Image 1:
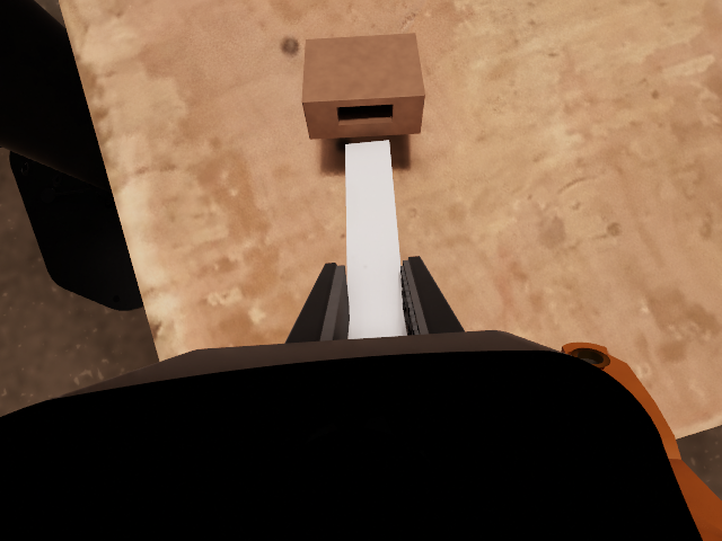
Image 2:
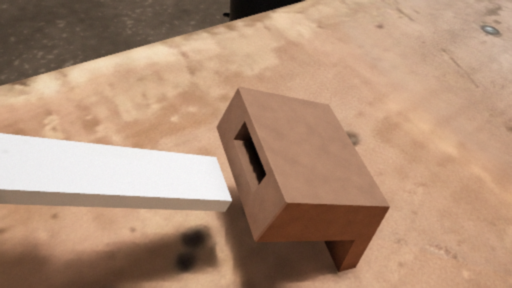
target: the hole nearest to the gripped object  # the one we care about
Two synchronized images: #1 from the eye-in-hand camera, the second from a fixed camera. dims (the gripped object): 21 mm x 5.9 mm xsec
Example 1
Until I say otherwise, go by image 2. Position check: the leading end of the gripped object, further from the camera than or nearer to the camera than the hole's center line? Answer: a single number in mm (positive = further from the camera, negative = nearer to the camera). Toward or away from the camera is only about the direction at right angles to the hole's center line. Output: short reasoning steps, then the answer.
Image 2: leading end at (220, 183), hole at (248, 155)
Image 1: leading end at (367, 146), hole at (365, 115)
Let g be the gap along the axis, d the offset away from image 2's camera, and s the offset downward in image 2
s ≈ 10.5 mm
In image 2 it looks 9.1 mm out along the axis: 0.86 g + 0.51 d - 0.02 s = 9.1
In image 1 it looks 0.4 mm across the axis (right is positive): -0.68 d + 0.73 s = 0.4
Solving: g = 4.5 mm, d = 10.7 mm
=> +10.7
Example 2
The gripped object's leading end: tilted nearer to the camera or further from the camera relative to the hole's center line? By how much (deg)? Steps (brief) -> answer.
Leading end at (220, 183)
50 mm back along its center line: (72, 172)
If it were straight, that would be at (71, 174)
The difference has a component of 0.4 px nearer to the camera
At about 0.54 px/mm, that's 0.4 / 0.54 = 0.7 mm
Its back end leans asin(0.7 / 50) = 1° that way, so its leading end points further from the camera
=> further, 1°
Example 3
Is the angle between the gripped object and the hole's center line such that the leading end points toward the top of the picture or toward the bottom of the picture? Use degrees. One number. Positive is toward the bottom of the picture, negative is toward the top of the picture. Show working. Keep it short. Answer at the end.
Leading end at (220, 183)
50 mm back along its center line: (72, 172)
If it were straight, that would be at (71, 174)
The difference has a component of 1.9 px toward the top of the picture
At about 3.37 px/mm, that's 1.9 / 3.37 = 0.6 mm
Its back end leans asin(0.6 / 50) = 1° that way, so its leading end points toward the bottom of the picture
=> +1
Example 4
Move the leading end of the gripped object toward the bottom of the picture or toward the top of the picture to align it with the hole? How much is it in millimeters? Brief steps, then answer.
Leading end at (220, 183), hole at (248, 155)
Gap along the axis ≈ 4.5 mm
Pushed straight in, it lands at (231, 184)
Its miss has a component of 29.6 px toward the bottom of the picture
Scale that way ≈ 2.81 px/mm
Offset = 29.6 / 2.81 = 10.5 mm
=> up, 10.5 mm
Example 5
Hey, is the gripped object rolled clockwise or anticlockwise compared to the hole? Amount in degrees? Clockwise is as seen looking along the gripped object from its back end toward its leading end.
anticlockwise, 3°
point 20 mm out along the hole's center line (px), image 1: (366, 147)
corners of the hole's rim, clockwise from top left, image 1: (336, 107), (393, 104), (392, 122), (338, 125)
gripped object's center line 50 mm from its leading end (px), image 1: (372, 232)
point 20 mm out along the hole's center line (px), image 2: (195, 150)
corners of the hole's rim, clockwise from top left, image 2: (244, 120), (266, 174), (252, 193), (233, 139)
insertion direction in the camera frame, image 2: [0.85, 0.10, 0.52]
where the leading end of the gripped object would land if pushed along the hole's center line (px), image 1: (367, 140)
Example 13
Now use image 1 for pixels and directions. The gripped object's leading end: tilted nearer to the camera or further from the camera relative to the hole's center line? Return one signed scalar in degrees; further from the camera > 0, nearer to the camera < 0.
+1
